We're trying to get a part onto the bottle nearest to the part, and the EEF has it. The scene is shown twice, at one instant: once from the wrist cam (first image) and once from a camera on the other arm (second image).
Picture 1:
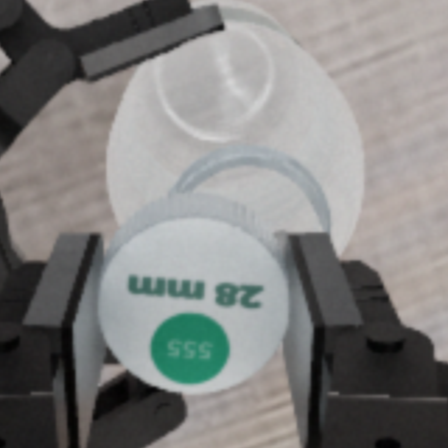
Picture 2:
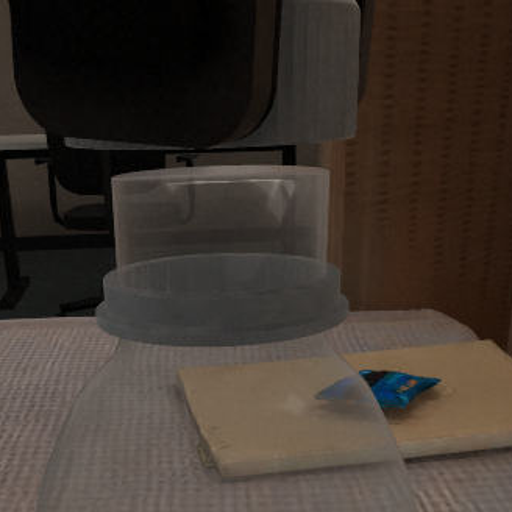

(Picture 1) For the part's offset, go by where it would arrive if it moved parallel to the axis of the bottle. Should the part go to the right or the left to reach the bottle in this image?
The right
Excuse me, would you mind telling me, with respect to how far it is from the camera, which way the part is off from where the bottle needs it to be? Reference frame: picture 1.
Too far from the camera
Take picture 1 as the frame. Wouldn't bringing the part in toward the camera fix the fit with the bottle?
Yes
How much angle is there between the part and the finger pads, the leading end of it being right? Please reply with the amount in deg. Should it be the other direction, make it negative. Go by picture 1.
0
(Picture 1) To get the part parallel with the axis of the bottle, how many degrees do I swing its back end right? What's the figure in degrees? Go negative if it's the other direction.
0
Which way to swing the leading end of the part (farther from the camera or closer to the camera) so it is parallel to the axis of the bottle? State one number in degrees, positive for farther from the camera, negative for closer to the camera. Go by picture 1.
0
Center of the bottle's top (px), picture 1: (251, 256)
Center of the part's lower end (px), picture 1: (194, 280)
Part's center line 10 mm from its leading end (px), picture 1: (194, 300)
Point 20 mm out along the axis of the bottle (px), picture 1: (258, 297)
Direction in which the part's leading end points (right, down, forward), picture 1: [0.01, -0.14, 0.99]
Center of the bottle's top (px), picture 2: (220, 172)
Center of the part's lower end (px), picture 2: (210, 140)
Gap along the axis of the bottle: 4.2 mm
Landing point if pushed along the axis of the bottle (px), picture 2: (212, 181)
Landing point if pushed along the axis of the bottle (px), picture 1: (194, 272)
